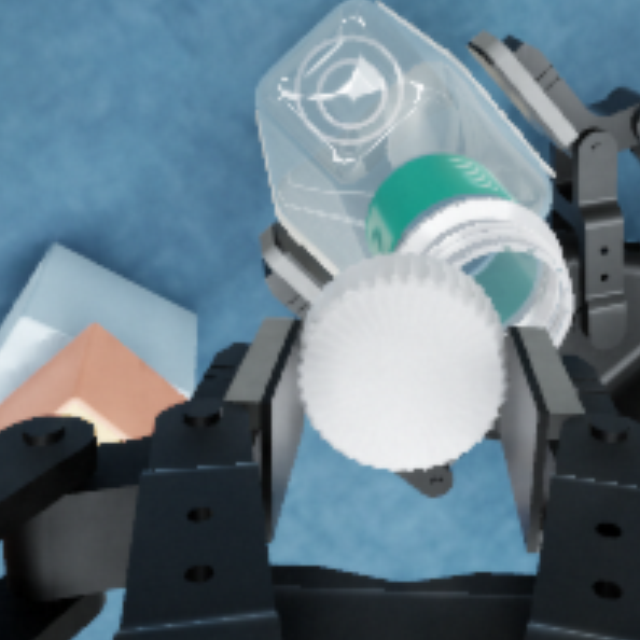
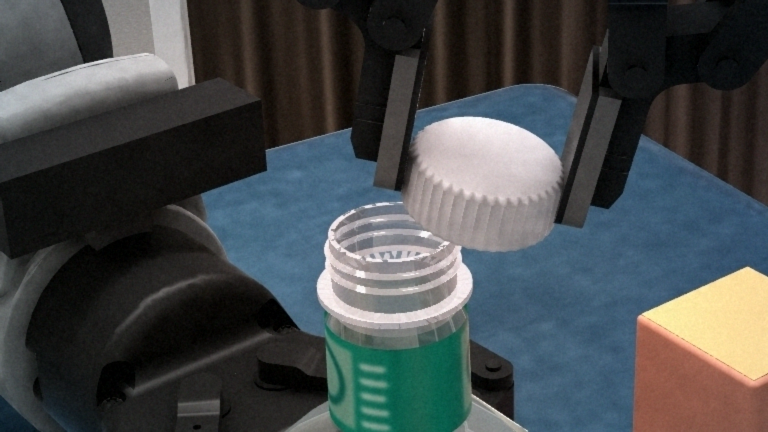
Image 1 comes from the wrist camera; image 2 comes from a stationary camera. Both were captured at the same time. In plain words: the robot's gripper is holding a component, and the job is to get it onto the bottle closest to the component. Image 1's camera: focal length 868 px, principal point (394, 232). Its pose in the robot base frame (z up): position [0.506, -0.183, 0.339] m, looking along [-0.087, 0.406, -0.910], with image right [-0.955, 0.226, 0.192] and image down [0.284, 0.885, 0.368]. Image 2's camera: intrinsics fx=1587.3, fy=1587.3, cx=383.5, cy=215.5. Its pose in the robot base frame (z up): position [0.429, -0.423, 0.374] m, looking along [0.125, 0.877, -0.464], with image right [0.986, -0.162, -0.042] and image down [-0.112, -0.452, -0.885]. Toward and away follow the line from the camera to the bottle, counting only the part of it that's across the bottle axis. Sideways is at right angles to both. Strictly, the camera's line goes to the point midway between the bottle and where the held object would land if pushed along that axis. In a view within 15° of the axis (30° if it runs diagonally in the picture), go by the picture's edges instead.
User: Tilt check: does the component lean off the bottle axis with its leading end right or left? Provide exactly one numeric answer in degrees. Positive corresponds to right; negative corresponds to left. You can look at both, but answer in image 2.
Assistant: -12
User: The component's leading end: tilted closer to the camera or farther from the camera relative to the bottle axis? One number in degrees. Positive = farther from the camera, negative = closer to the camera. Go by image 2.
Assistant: 7
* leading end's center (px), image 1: (402, 346)
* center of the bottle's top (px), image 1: (499, 315)
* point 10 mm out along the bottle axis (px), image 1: (515, 340)
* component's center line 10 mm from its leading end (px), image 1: (402, 369)
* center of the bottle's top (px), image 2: (392, 230)
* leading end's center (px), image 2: (477, 205)
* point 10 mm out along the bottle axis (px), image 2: (390, 193)
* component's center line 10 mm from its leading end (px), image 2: (486, 170)
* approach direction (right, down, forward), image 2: [0.04, 0.88, 0.46]
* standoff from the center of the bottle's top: 6 mm
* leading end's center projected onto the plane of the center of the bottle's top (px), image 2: (478, 228)
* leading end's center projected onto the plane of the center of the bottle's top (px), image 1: (396, 330)
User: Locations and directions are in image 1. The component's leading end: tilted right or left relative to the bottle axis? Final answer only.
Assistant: right
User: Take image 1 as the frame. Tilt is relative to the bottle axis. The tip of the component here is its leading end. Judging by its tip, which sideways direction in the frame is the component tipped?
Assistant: Right
